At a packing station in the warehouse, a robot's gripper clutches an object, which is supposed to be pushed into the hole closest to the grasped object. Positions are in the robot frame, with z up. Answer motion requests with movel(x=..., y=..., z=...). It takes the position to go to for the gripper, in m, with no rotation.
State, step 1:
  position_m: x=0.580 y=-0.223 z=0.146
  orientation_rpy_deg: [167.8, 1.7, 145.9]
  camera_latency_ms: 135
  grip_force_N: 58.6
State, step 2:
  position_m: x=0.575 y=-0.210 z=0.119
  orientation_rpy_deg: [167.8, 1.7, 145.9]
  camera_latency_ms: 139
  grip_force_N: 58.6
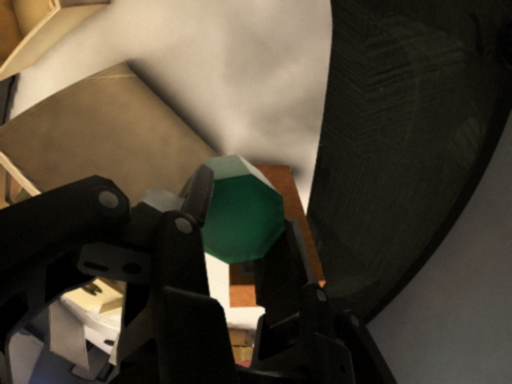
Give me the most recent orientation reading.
[167.8, 1.7, 145.9]
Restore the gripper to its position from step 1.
movel(x=0.580, y=-0.223, z=0.146)
